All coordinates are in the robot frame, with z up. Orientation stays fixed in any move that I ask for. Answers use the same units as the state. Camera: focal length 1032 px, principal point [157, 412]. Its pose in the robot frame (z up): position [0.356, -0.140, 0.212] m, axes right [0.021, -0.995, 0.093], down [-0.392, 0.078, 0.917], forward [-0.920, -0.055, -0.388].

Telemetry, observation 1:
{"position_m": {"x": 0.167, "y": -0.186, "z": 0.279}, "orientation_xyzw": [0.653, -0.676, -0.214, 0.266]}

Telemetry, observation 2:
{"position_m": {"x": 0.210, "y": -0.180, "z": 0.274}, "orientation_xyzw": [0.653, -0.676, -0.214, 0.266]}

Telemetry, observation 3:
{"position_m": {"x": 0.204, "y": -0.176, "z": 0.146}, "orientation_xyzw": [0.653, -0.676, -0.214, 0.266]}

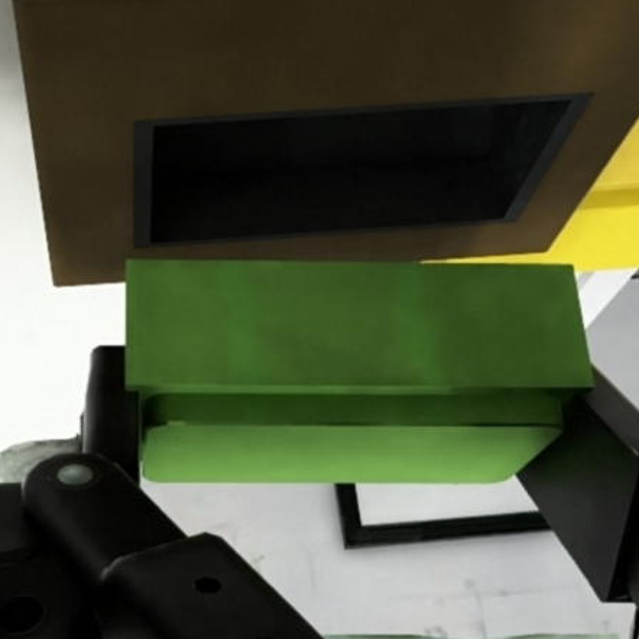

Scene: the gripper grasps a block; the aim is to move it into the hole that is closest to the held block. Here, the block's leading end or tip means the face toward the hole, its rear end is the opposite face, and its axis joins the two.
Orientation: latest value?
[0.653, -0.676, -0.214, 0.266]

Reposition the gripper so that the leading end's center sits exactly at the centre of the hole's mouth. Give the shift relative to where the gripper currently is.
{"x": 0.000, "y": -0.007, "z": -0.025}

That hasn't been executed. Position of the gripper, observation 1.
{"x": 0.167, "y": -0.186, "z": 0.279}

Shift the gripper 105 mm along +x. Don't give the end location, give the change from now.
{"x": 0.105, "y": 0.000, "z": 0.000}
